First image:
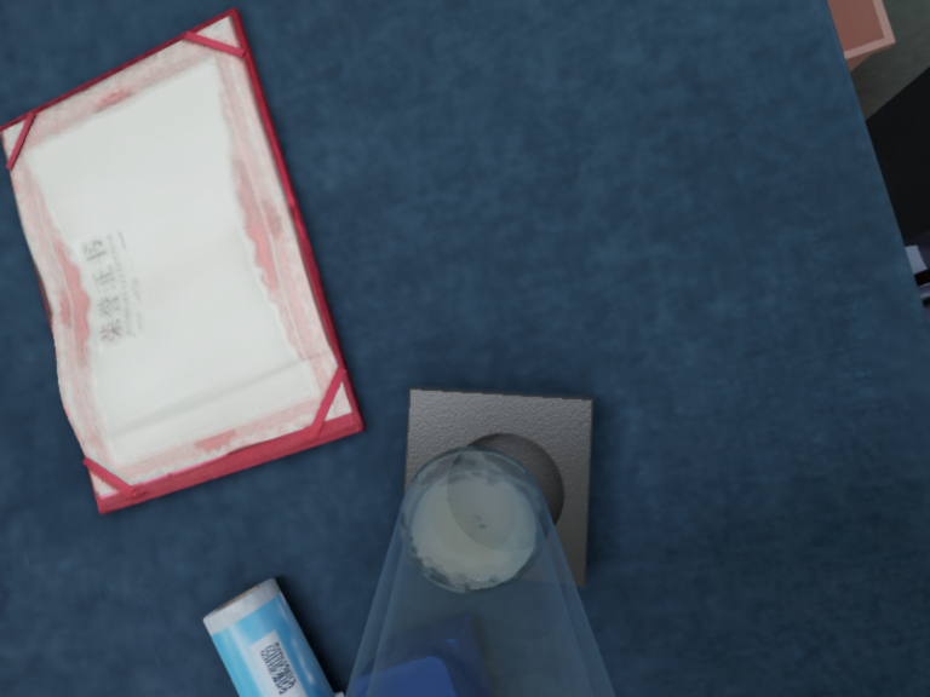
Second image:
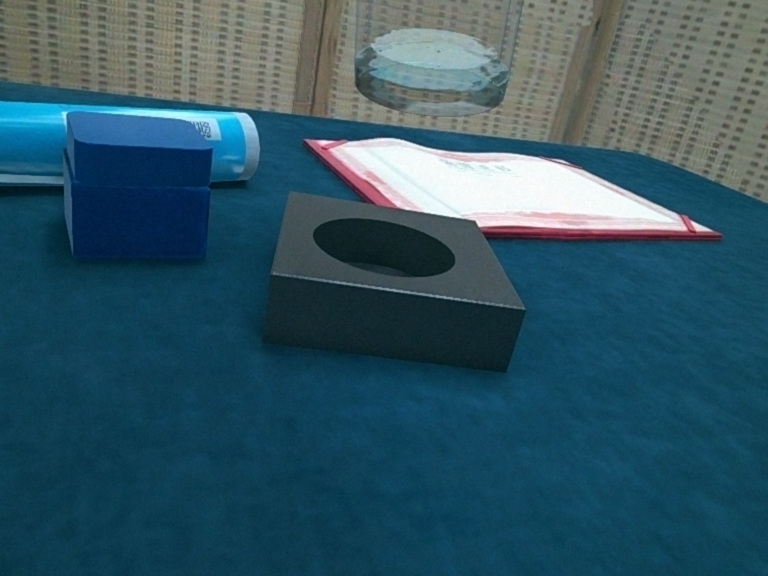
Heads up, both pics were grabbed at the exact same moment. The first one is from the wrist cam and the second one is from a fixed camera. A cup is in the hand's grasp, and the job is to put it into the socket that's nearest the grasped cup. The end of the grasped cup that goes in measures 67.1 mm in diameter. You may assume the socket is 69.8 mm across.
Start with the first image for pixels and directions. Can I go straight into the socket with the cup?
No. Swing the cup's tail end 12 deg left and 8 deg toward the top of the picture, pivoting on its leading end. Shift the cup 4.4 mm right and 6.4 mm toward the bottom of the picture. Then slide it straight in.
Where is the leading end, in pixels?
[473, 514]
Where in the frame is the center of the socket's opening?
[504, 492]
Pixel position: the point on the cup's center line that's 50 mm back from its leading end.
[475, 567]
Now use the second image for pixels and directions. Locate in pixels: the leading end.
[429, 87]
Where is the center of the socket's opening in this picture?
[384, 245]
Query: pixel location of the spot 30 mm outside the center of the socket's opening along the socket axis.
[396, 185]
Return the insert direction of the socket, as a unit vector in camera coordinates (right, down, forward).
[-0.18, 0.89, 0.42]
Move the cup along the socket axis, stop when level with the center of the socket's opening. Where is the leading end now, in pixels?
[396, 243]
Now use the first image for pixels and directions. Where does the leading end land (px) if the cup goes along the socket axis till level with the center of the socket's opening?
[496, 480]
